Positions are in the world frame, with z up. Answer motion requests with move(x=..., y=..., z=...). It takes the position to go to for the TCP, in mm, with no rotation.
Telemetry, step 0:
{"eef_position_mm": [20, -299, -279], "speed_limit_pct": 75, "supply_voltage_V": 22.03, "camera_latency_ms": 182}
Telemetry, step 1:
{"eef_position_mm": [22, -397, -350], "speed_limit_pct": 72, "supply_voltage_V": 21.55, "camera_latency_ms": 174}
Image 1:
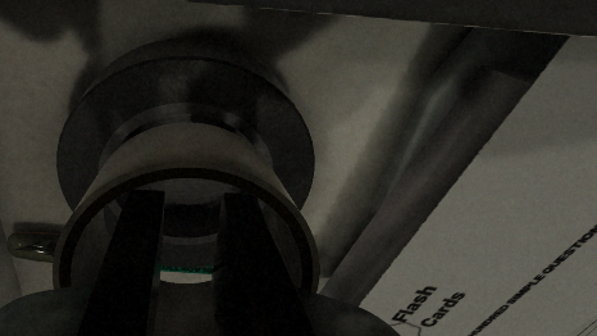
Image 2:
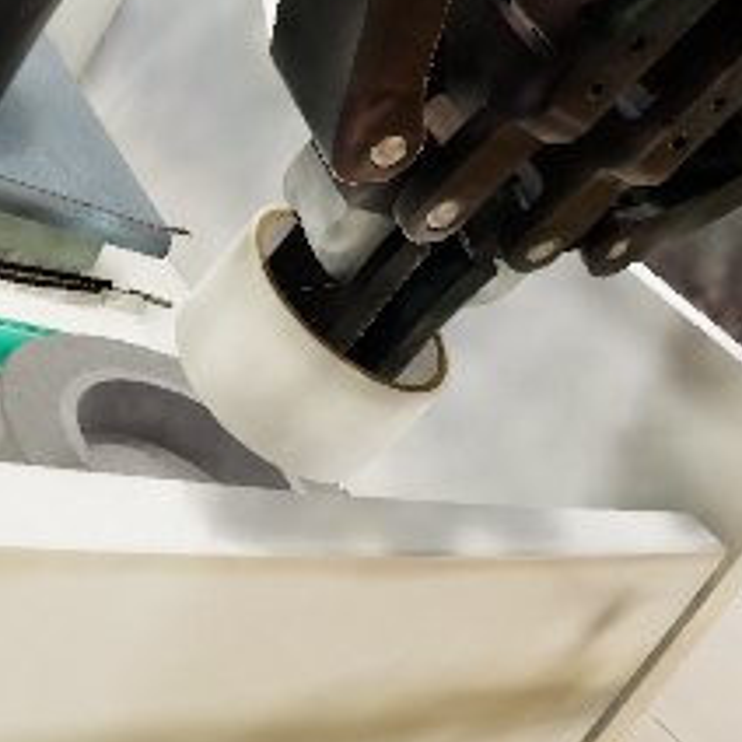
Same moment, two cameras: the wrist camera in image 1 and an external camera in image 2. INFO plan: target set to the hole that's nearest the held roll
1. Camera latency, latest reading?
174 ms

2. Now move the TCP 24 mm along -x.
move(x=-2, y=-397, z=-350)

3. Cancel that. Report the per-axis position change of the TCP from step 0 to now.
[2, -98, -71]
